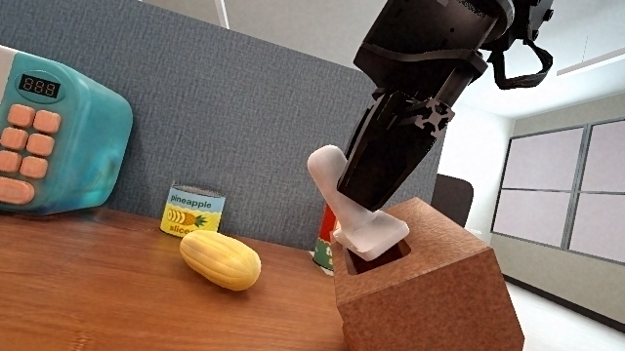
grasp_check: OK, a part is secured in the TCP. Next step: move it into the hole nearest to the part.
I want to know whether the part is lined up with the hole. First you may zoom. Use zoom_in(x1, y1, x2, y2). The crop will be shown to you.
zoom_in(270, 110, 500, 340)
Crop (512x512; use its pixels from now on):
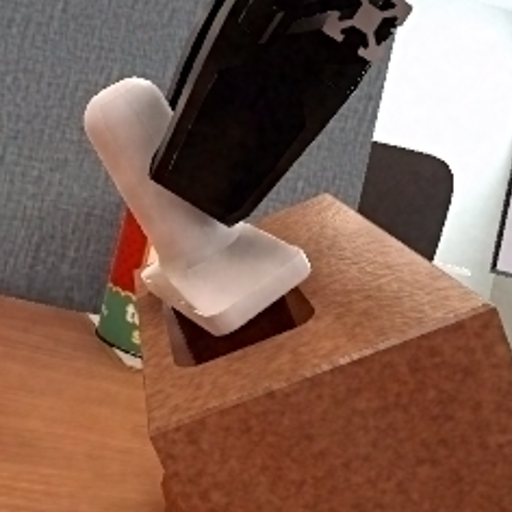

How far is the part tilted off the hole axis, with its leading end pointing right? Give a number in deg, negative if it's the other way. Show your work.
Leading end at (221, 281)
50 mm back along its center line: (116, 101)
If it were straight, that would be at (140, 90)
The difference has a component of 25.7 px left
At about 4.35 px/mm, that's 25.7 / 4.35 = 5.9 mm
Its back end leans asin(5.9 / 50) = 7° that way, so its leading end points right
Final answer: 7

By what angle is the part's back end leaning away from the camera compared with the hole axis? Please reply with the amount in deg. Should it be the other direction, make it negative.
1

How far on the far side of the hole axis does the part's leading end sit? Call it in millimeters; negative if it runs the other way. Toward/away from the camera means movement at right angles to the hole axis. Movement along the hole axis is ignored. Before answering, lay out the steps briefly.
Leading end at (221, 281), hole at (223, 292)
Gap along the axis ≈ 2.7 mm
Pushed straight in, it lands at (225, 291)
Its miss has a component of 1.2 px away from the camera
Scale that way ≈ 1.82 px/mm
Offset = 1.2 / 1.82 = 0.7 mm
Final answer: 0.7

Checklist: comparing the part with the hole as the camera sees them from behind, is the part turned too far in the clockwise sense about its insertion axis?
No

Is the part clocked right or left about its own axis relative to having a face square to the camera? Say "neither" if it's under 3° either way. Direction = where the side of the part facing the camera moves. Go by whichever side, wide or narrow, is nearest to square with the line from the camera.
Right

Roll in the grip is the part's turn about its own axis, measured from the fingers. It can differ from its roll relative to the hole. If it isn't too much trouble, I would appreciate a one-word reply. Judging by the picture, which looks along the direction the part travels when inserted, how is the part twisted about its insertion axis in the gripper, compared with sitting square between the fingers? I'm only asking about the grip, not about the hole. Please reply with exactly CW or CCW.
CCW

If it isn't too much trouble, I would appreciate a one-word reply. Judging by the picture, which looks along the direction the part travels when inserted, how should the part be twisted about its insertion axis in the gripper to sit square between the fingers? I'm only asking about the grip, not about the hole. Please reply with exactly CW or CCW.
CW

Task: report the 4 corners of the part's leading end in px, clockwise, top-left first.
(146, 290), (220, 238), (320, 269), (221, 342)

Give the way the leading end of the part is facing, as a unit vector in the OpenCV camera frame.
[0.50, 0.86, 0.11]
